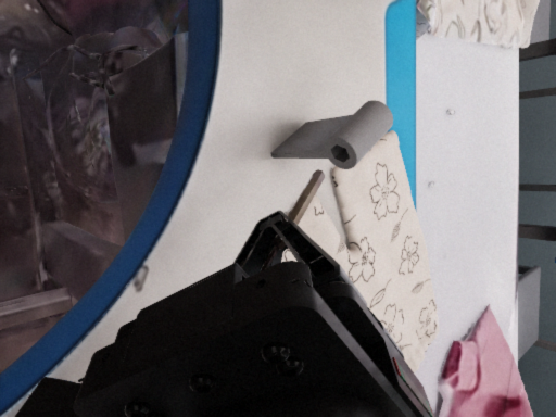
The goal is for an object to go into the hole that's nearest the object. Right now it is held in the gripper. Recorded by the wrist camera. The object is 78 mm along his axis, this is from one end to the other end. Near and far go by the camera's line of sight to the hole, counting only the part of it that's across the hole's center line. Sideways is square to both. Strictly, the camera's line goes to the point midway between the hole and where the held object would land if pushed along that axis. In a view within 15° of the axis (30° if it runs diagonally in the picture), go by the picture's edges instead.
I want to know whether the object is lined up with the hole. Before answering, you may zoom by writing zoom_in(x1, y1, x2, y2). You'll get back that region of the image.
zoom_in(260, 100, 380, 220)
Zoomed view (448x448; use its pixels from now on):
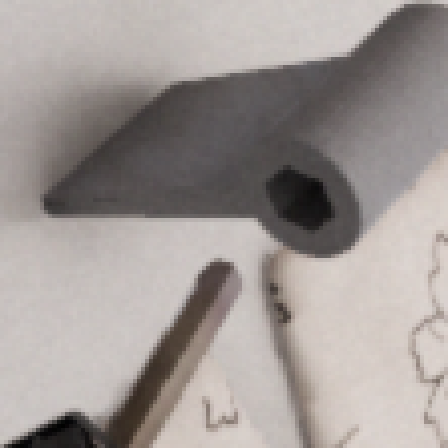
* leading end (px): [225, 272]
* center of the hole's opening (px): [299, 199]
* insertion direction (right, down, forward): [0.62, -0.61, 0.49]
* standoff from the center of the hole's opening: 20.5 mm
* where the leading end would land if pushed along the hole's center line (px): [303, 193]
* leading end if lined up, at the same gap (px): [220, 278]
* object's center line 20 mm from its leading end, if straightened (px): [140, 357]
